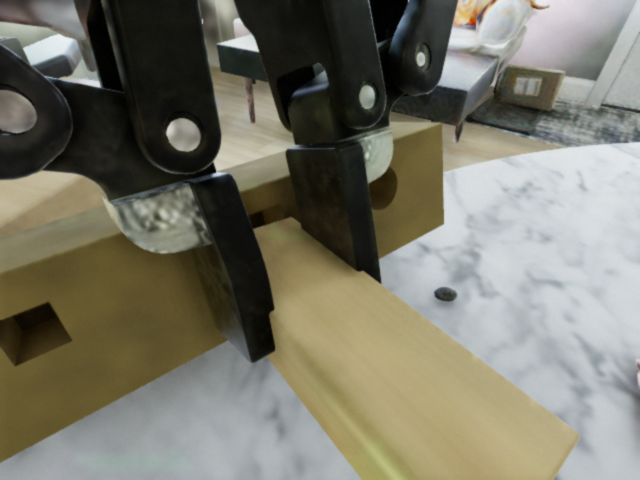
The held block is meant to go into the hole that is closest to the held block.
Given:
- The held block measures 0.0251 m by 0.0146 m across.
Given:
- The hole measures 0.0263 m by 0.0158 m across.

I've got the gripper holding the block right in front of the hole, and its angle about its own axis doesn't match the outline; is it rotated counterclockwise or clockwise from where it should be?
It's rotated 7° clockwise from where it should be.
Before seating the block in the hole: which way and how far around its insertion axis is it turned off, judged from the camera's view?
clockwise 7°
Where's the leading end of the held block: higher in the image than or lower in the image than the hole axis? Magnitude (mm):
lower, 0.6 mm
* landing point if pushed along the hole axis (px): (247, 246)
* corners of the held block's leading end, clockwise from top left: (206, 242), (292, 215), (290, 257), (212, 287)
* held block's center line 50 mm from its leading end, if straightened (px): (378, 341)
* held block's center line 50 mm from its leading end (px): (387, 382)
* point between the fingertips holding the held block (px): (300, 307)
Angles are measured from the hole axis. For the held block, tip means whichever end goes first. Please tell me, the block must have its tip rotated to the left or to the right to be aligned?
To the right.
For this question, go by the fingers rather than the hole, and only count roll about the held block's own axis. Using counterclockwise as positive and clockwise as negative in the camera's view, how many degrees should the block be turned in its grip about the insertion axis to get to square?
+4°
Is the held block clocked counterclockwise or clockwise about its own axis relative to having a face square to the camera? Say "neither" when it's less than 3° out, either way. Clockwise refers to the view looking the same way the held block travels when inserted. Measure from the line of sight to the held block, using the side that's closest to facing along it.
clockwise
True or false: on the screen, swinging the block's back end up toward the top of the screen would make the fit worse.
False
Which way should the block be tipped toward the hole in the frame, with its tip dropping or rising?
dropping
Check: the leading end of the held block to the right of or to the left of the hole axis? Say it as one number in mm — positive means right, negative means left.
+0.1
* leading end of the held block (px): (253, 250)
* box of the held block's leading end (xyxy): [206, 215, 292, 287]
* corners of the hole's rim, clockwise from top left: (192, 236), (280, 203), (291, 250), (211, 287)
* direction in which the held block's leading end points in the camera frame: [-0.62, -0.47, 0.63]
